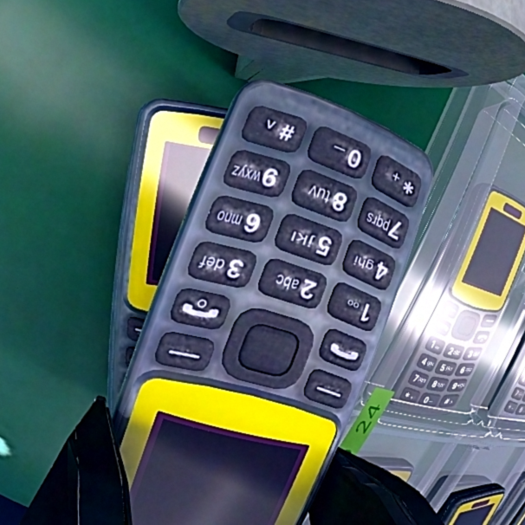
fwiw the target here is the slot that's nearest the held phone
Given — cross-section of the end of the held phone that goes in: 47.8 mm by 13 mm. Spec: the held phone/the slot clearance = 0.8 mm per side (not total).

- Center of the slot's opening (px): [355, 50]
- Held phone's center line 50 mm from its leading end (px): [267, 329]
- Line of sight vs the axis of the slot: 76.1 deg
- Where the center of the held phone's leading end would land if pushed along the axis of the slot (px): [354, 50]
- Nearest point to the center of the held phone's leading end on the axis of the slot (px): [346, 112]
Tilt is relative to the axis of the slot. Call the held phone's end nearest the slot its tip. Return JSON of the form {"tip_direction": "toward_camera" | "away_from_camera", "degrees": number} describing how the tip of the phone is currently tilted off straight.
{"tip_direction": "away_from_camera", "degrees": 11.4}
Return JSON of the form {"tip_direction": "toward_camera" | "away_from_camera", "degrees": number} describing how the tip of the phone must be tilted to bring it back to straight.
{"tip_direction": "toward_camera", "degrees": 11.4}
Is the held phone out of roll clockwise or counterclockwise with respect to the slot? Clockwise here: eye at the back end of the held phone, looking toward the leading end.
Counterclockwise
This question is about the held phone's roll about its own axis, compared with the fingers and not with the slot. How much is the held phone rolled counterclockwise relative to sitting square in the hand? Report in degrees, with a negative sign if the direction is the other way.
+9.2
